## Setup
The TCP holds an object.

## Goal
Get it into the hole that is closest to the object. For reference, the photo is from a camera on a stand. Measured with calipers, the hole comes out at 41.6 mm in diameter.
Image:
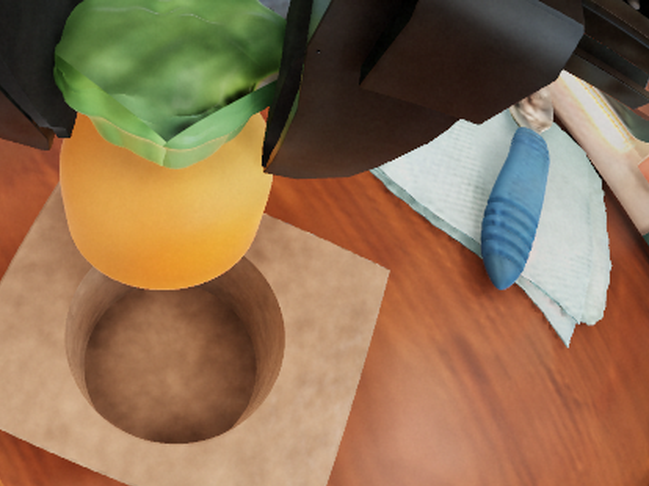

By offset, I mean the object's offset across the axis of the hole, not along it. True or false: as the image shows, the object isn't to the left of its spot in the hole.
False
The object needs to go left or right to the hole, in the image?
Right
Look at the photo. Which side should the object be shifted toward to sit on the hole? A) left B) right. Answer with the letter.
B
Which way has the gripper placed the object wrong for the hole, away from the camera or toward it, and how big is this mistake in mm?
Away from the camera, 23.0 mm.
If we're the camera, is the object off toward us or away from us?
away from us
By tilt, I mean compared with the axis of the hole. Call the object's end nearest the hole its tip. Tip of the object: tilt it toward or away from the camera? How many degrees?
Away, 4.0°
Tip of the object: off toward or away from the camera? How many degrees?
Toward, 4.0°
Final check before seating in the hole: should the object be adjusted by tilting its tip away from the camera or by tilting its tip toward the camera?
It should be adjusted by tilting its tip 4.0° away from the camera.
